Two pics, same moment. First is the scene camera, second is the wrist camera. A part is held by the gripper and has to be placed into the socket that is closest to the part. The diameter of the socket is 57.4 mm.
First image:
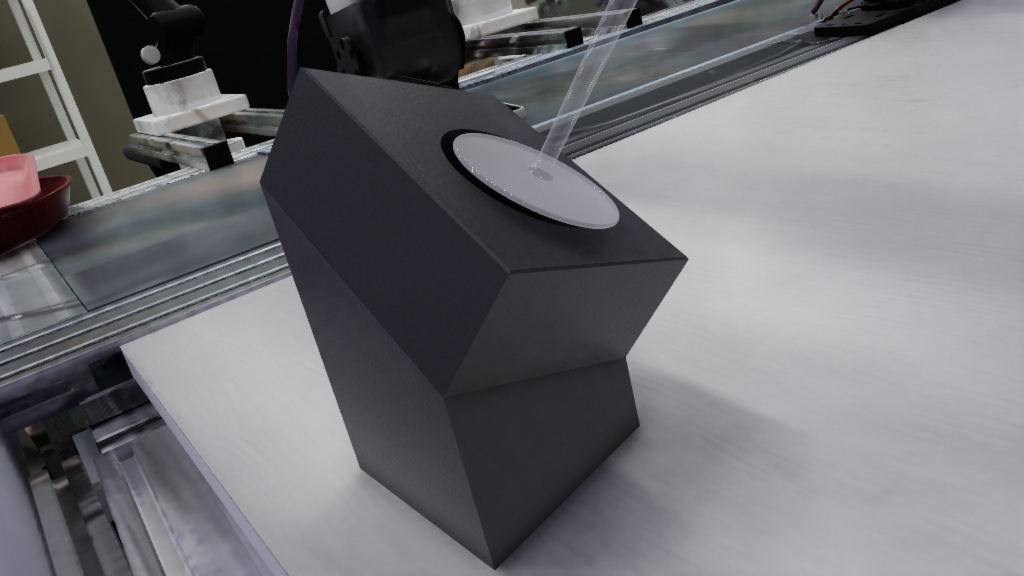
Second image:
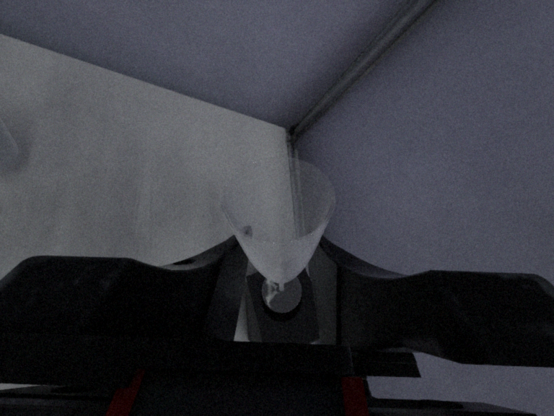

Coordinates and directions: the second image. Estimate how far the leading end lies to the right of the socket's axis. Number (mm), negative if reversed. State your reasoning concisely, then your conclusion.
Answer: Leading end at [281, 289], socket at [281, 297]
Gap along the axis ≈ 3.4 mm
Pushed straight in, it lands at [281, 290]
Its miss has a component of 0.5 px to the right
Scale that way ≈ 0.7 px/mm
Offset = 0.5 / 0.7 = 0.7 mm
Final answer: 0.7
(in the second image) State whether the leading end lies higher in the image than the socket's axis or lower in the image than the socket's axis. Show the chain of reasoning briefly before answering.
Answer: Leading end at [281, 289], socket at [281, 297]
Gap along the axis ≈ 3.4 mm
Pushed straight in, it lands at [281, 290]
Its miss has a component of 6.9 px toward the top of the picture
Scale that way ≈ 0.76 px/mm
Offset = 6.9 / 0.76 = 9.1 mm
Final answer: Higher
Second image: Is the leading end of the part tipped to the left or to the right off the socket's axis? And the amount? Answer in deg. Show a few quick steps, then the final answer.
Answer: Leading end at [281, 289]
50 mm back along its center line: [281, 280]
If it were straight, that would be at [281, 277]
The difference has a component of 0.2 px to the left
At about 0.83 px/mm, that's 0.2 / 0.83 = 0.2 mm
Its tail end leans asin(0.2 / 50) = 0° that way
Final answer: 0°
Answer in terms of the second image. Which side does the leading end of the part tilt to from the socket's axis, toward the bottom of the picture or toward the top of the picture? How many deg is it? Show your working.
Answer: Leading end at [281, 289]
50 mm back along its center line: [281, 280]
If it were straight, that would be at [281, 277]
The difference has a component of 2.4 px toward the bottom of the picture
At about 0.85 px/mm, that's 2.4 / 0.85 = 2.8 mm
Its tail end leans asin(2.8 / 50) = 3° that way, so its leading end points toward the top of the picture
Final answer: 3° up
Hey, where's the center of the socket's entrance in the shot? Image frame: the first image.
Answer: [523, 176]
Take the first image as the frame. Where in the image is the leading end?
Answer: [536, 181]
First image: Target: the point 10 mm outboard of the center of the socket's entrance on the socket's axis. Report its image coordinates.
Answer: [536, 149]
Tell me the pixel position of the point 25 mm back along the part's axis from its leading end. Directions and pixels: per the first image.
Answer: [571, 109]
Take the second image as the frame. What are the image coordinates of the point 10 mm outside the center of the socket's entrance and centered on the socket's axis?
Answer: [281, 295]
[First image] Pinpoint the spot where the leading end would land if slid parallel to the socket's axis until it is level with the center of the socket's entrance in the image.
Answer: [531, 190]
